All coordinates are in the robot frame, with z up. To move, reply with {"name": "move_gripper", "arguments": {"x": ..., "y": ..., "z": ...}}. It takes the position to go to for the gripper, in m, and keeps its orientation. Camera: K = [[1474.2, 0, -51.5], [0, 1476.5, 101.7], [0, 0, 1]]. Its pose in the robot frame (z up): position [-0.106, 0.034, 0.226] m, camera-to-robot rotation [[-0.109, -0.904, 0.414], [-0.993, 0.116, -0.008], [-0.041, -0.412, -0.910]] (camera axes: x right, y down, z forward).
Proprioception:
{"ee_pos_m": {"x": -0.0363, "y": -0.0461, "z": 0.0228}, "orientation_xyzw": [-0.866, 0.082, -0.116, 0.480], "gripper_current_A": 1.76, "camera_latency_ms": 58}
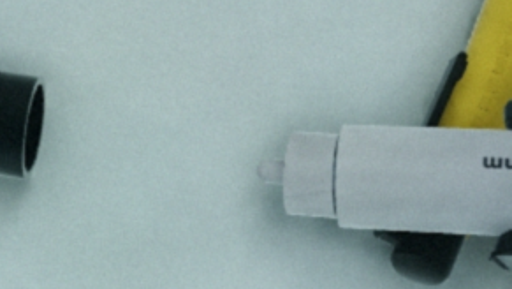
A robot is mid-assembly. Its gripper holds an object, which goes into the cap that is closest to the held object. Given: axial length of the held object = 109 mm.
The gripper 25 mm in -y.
{"name": "move_gripper", "arguments": {"x": -0.0363, "y": -0.0711, "z": 0.0228}}
